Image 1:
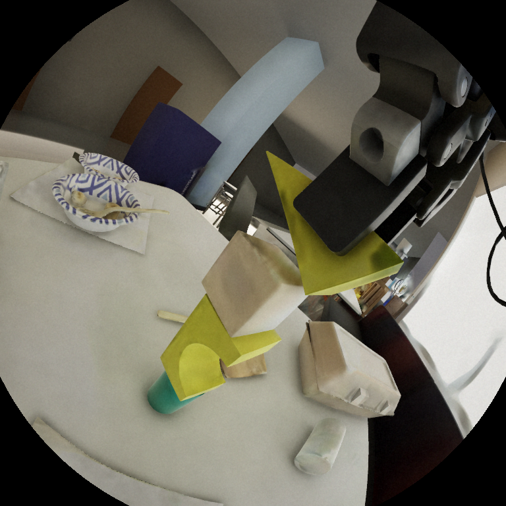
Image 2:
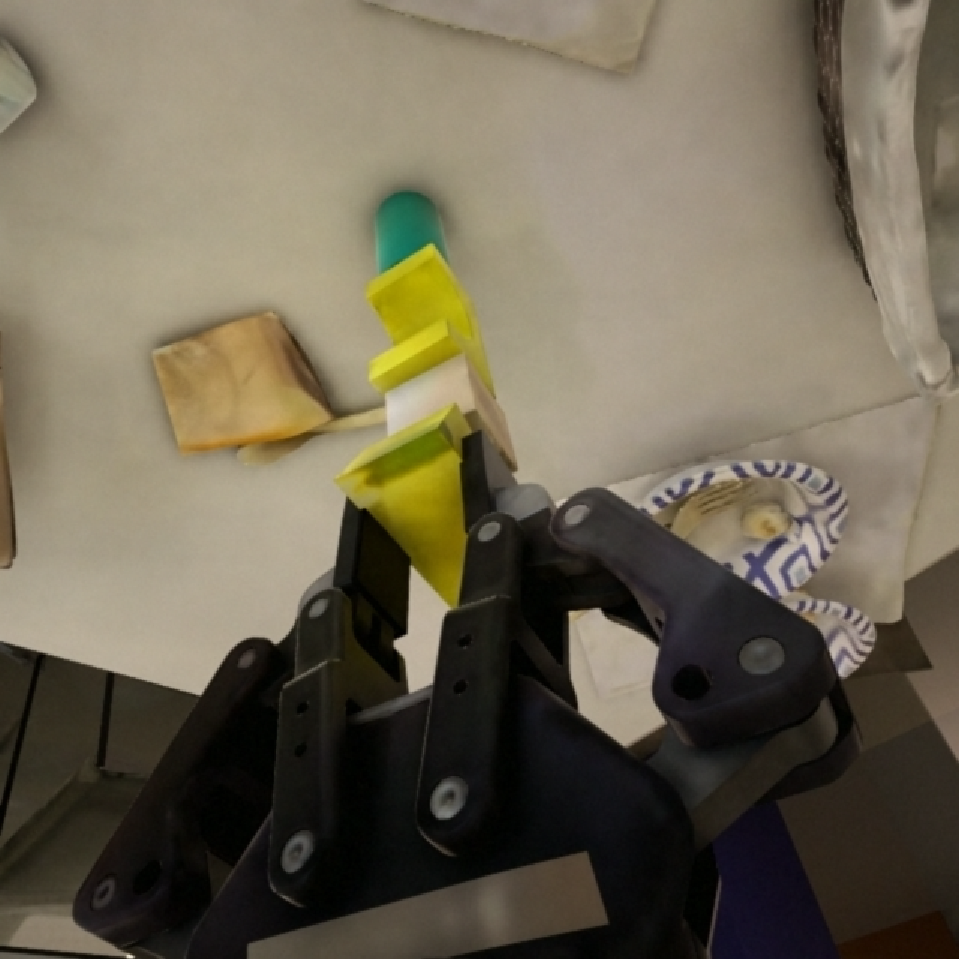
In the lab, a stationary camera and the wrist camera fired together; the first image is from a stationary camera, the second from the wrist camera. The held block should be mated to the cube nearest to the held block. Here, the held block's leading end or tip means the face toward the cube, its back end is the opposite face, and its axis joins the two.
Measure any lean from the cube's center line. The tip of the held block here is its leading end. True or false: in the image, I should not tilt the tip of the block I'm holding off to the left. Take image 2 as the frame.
False
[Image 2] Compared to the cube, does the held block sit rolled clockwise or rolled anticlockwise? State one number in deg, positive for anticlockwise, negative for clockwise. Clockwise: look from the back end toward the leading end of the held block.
0.0
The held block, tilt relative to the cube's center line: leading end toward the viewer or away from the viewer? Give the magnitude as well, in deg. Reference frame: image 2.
away, 27.3°
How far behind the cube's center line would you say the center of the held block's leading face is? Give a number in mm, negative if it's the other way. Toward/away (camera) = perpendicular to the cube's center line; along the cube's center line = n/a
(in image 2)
6.7
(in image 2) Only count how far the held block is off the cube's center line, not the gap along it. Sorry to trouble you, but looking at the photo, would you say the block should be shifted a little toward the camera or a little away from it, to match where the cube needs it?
toward
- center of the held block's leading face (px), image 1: [300, 220]
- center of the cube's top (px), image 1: [279, 260]
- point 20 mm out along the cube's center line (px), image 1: [313, 219]
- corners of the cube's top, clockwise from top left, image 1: [236, 228], [277, 245], [317, 288], [283, 284]
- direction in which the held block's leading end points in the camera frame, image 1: [-0.77, 0.34, 0.54]
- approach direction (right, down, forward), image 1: [-0.59, 0.75, 0.30]
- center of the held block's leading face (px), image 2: [462, 519]
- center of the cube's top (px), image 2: [455, 462]
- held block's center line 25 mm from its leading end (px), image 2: [448, 554]
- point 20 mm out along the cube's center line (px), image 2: [463, 510]
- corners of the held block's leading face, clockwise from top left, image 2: [364, 448], [456, 401], [557, 587], [467, 625]
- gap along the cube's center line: 16.6 mm
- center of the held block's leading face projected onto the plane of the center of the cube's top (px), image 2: [456, 479]
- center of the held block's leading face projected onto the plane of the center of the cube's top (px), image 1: [275, 252]
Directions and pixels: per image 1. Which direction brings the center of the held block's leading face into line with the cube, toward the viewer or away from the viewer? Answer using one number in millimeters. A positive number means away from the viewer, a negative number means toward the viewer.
-5.8
